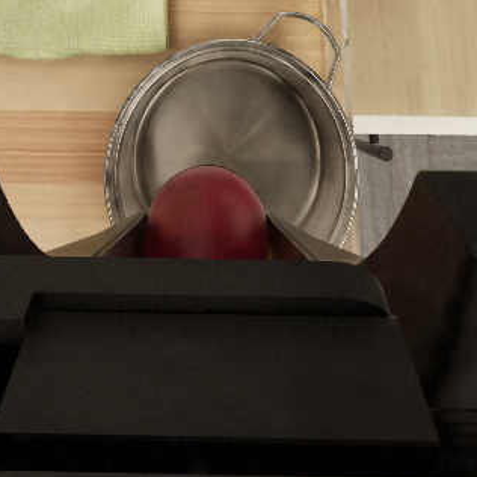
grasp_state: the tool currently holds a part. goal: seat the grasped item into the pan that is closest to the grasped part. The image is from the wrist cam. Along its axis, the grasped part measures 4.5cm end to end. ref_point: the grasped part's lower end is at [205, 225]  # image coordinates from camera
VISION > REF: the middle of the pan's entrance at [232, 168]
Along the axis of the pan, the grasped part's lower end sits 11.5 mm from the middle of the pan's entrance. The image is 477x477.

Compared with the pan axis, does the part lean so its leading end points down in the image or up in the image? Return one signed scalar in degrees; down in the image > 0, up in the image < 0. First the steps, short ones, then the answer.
Leading end at [205, 225]
10 mm back along its center line: [205, 242]
If it were straight, that would be at [206, 234]
The difference has a component of 8.3 px down in the image
At about 3.39 px/mm, that's 8.3 / 3.39 = 2.4 mm
Its rear end leans asin(2.4 / 10) = 14° that way, so its leading end points up in the image
Answer: -14
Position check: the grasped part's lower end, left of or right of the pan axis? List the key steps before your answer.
Leading end at [205, 225], pan at [232, 168]
Gap along the axis ≈ 11.5 mm
Pushed straight in, it lands at [205, 215]
Its miss has a component of 27.5 px left
Scale that way ≈ 2.64 px/mm
Offset = 27.5 / 2.64 = 10.4 mm
Answer: Left
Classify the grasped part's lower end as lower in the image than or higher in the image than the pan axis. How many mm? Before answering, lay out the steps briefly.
Leading end at [205, 225], pan at [232, 168]
Gap along the axis ≈ 11.5 mm
Pushed straight in, it lands at [205, 215]
Its miss has a component of 47.6 px down in the image
Scale that way ≈ 2.87 px/mm
Offset = 47.6 / 2.87 = 16.6 mm
Answer: 16.6 mm lower
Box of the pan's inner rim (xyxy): [108, 42, 354, 310]
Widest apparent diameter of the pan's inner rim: 268 px
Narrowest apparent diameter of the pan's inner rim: 246 px
